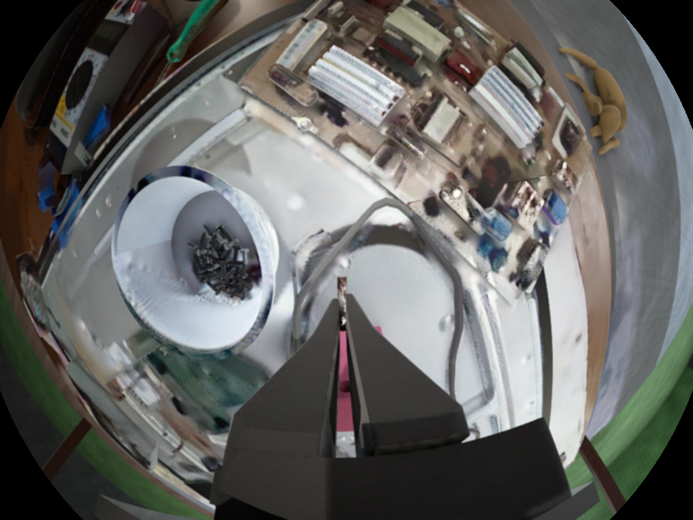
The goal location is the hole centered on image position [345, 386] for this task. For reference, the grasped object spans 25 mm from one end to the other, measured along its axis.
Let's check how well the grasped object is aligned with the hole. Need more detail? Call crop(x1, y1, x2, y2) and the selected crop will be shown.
crop(260, 250, 450, 440)
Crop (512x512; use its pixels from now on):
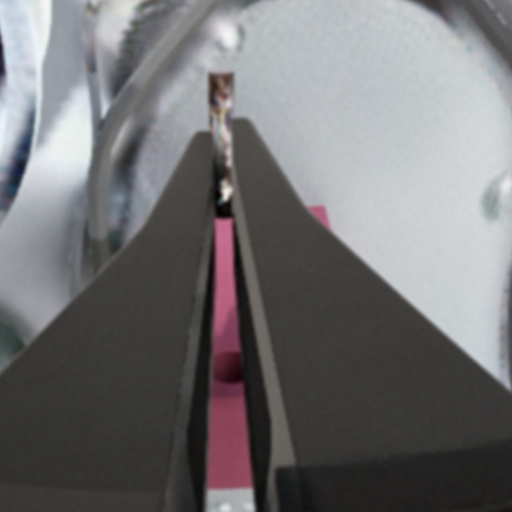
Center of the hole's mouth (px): x=231, y=367
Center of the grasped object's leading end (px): x=223, y=214
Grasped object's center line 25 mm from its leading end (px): x=217, y=72
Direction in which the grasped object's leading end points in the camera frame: [0.03, 0.99, 0.16]
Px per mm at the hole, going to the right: 5.5
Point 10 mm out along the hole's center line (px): x=229, y=326
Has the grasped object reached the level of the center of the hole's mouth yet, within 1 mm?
No
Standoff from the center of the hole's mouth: 28.6 mm
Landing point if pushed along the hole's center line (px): x=229, y=339
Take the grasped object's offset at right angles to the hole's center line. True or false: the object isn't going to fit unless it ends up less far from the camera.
True
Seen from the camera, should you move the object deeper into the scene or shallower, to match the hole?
Shallower
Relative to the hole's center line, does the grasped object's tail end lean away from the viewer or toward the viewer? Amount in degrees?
Away, 6°
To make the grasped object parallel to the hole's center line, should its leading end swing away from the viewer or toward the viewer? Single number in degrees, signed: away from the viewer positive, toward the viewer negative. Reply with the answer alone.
6
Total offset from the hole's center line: 8.0 mm
